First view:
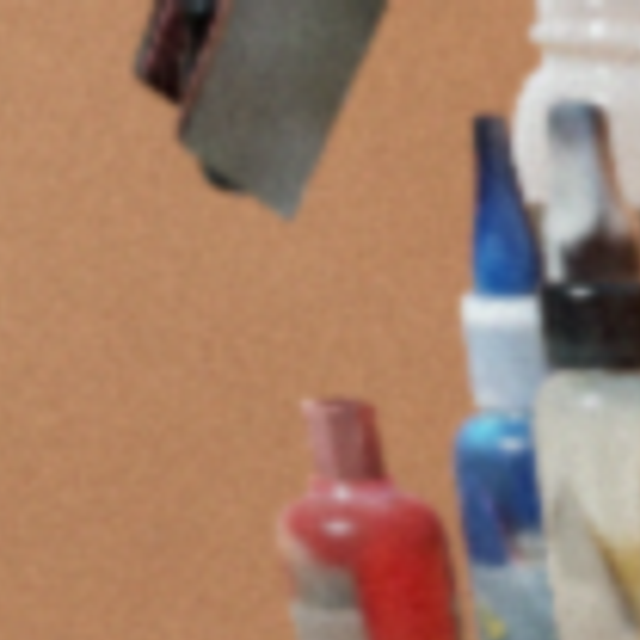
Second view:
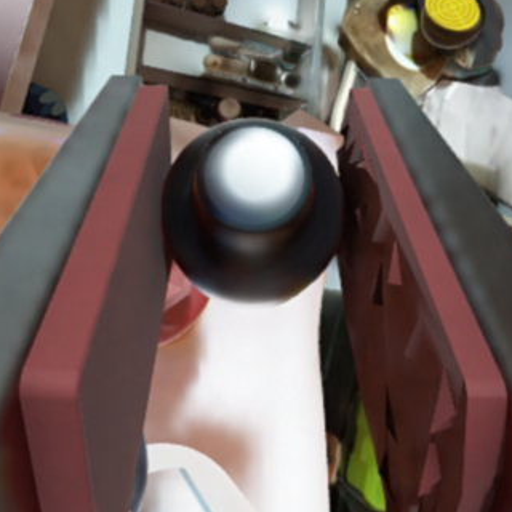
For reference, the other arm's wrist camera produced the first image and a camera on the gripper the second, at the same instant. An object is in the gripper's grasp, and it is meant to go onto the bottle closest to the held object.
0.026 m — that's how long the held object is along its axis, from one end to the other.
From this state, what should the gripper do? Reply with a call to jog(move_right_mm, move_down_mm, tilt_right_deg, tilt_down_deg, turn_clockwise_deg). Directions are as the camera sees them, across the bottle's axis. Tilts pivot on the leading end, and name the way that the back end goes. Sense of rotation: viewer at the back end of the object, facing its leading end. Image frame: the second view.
jog(-5.4, 6.9, 17, 9, 0)
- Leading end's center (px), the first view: (252, 170)
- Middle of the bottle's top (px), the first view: (338, 404)
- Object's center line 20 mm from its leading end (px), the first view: (218, 39)
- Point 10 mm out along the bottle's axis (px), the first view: (327, 342)
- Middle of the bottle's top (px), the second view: (153, 269)
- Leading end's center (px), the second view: (250, 228)
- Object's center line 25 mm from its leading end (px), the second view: (253, 183)
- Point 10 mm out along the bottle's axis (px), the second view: (165, 273)
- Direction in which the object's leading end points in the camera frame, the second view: [0.03, 0.27, 0.96]
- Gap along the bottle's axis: 36.1 mm
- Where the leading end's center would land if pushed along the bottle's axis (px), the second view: (185, 228)
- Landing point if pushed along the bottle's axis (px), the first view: (297, 402)
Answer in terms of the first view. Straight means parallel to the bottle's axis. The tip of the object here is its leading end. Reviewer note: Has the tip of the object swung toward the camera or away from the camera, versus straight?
The tip has swung 19° away from the camera.
